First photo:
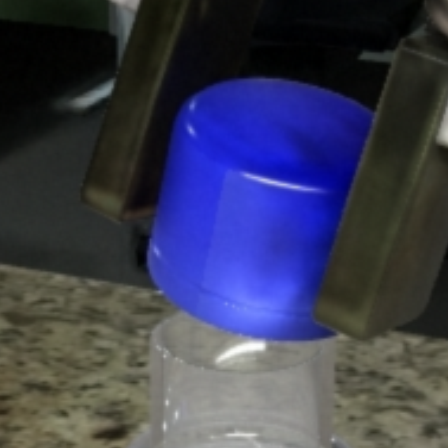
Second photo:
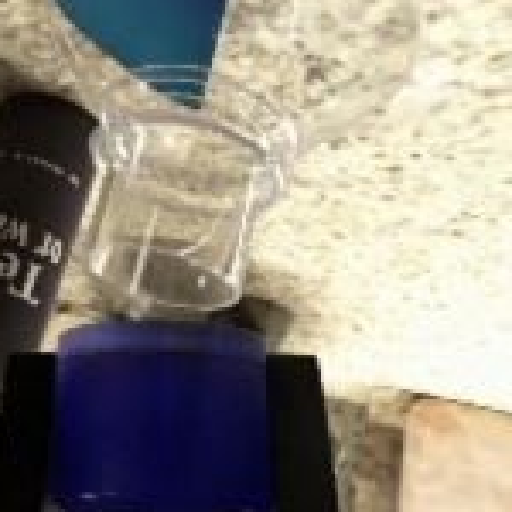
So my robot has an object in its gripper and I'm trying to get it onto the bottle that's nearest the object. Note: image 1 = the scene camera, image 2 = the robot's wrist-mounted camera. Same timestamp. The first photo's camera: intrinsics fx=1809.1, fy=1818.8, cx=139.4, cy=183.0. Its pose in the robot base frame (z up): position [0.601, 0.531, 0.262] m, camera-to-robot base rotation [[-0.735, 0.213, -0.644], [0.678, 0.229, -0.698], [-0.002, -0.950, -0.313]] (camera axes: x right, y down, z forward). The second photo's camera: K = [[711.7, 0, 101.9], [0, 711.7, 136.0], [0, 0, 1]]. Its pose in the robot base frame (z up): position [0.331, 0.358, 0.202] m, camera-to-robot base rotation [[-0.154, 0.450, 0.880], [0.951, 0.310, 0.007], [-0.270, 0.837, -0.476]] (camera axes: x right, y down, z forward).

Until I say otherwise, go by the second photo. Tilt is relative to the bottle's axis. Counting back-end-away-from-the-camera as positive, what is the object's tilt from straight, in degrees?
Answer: 3 degrees
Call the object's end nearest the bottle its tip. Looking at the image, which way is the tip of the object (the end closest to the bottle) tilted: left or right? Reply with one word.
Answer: left
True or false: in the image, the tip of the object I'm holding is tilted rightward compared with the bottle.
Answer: False
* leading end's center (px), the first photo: (260, 277)
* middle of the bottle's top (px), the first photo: (242, 338)
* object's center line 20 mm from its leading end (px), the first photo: (288, 145)
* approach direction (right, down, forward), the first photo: [0.00, 0.95, 0.31]
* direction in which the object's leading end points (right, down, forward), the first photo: [-0.15, 0.87, 0.48]
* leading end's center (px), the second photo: (161, 341)
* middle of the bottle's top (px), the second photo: (158, 277)
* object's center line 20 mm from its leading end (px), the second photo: (161, 493)
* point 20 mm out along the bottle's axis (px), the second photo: (125, 409)
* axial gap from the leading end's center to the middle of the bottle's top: 9 mm
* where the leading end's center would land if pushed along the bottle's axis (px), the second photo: (175, 281)
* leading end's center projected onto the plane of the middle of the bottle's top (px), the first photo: (259, 342)
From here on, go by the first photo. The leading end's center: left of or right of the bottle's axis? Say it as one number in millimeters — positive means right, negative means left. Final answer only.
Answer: 2
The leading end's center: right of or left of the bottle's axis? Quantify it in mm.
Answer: right, 2 mm
